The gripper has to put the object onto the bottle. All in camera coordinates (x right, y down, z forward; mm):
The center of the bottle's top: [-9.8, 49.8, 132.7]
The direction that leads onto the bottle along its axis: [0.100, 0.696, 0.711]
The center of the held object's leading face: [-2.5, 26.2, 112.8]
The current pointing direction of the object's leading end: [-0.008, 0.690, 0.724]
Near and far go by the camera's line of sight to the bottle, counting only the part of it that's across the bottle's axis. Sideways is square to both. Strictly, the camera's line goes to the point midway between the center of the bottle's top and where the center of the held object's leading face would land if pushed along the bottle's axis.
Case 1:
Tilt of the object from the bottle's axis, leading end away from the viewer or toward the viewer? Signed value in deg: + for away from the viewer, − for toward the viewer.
2
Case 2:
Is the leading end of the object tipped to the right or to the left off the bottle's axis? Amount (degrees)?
left, 6 deg
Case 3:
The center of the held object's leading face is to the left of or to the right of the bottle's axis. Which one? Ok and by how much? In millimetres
right, 11 mm
